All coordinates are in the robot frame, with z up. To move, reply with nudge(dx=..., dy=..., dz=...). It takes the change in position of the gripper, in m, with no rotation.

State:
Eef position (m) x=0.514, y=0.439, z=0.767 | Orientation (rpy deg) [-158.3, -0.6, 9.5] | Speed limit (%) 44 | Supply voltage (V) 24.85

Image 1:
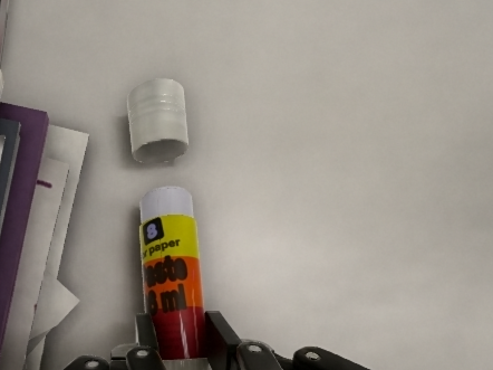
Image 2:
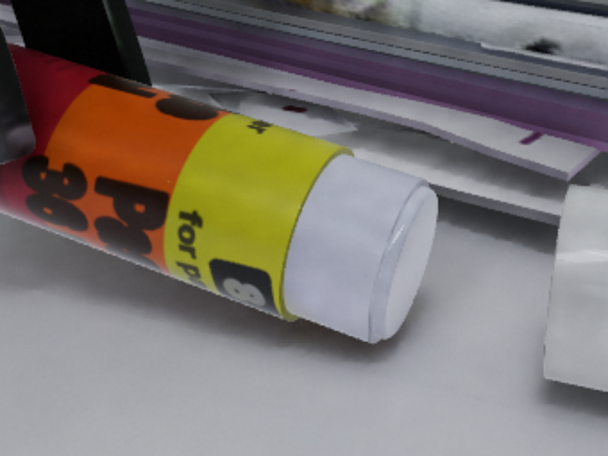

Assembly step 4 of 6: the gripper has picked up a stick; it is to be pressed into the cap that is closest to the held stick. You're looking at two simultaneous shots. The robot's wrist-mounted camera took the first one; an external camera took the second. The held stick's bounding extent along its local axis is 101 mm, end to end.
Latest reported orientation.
[-158.3, -0.6, 9.5]
